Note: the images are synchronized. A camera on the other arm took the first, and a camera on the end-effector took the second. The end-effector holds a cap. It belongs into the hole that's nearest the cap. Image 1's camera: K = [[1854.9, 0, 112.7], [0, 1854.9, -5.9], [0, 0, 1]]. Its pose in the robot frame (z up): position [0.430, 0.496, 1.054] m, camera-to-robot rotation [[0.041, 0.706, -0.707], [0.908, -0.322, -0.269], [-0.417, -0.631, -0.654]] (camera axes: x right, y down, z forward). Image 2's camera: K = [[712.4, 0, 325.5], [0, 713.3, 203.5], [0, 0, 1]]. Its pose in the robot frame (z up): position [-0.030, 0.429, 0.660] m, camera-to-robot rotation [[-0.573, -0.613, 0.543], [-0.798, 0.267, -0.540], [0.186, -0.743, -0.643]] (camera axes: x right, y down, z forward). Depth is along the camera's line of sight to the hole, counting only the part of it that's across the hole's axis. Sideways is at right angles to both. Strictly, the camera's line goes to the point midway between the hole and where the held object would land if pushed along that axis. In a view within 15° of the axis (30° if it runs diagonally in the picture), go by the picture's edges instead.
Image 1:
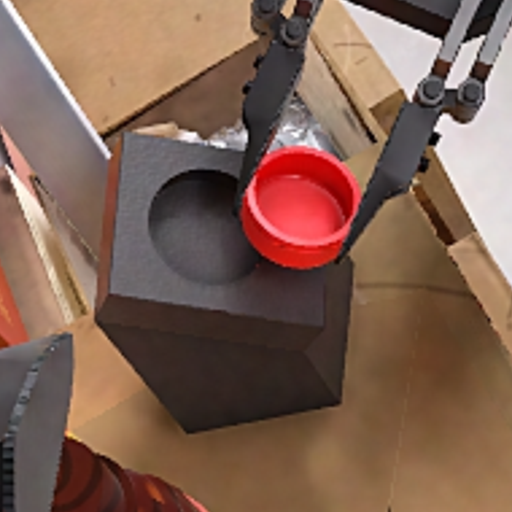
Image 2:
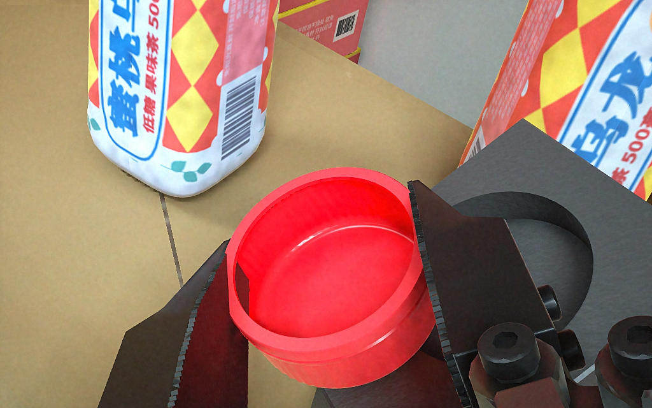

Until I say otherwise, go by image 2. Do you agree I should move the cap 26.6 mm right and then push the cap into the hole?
Not yet. Tilt the cap's tail end 7° left and 7° away from the camera, pivoting on its leading end. Then make that move, and push it straight in.
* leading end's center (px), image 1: (295, 221)
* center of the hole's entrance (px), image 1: (209, 226)
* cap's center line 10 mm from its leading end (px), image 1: (300, 206)
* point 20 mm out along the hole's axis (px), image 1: (222, 205)
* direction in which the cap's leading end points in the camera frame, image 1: [-0.09, 0.60, 0.80]
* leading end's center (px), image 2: (348, 299)
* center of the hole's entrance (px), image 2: (486, 272)
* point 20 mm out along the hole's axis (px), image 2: (454, 216)
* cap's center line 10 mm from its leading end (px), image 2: (333, 273)
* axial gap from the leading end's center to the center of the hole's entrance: 18.5 mm
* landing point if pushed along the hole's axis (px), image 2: (386, 344)
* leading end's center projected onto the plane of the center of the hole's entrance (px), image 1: (281, 240)
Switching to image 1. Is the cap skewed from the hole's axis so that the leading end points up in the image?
no
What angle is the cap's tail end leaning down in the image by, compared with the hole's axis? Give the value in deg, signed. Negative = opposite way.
-8
